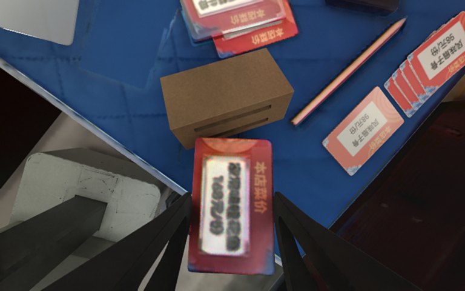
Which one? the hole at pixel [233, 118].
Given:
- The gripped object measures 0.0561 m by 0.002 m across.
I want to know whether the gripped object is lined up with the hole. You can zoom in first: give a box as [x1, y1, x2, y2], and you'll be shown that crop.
[140, 31, 400, 291]
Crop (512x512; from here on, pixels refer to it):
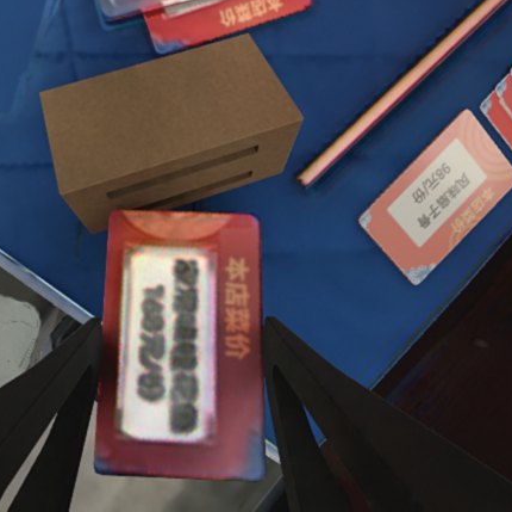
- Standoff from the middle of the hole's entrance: 11.8 mm
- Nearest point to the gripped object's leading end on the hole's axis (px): (194, 198)
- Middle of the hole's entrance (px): (184, 172)
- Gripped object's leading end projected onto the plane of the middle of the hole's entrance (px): (175, 185)

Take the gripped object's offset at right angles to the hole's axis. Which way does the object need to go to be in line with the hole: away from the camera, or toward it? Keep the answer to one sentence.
It needs to go toward the camera.

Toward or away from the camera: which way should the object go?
Toward the camera
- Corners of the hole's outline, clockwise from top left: (105, 193), (259, 144), (257, 152), (108, 200)

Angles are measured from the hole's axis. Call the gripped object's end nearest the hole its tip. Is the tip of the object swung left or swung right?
It's swung right.

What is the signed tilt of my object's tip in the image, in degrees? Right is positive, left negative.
22.1°
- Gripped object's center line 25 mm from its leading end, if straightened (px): (208, 272)
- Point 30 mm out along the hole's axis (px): (213, 243)
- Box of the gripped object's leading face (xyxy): [111, 209, 258, 212]

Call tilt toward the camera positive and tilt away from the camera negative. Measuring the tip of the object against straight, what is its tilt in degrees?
+12.1°

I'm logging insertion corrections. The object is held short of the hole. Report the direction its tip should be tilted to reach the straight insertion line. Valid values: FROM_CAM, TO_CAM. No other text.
FROM_CAM
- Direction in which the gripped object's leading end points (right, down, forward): [0.02, -0.98, 0.18]
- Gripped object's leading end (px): (184, 211)
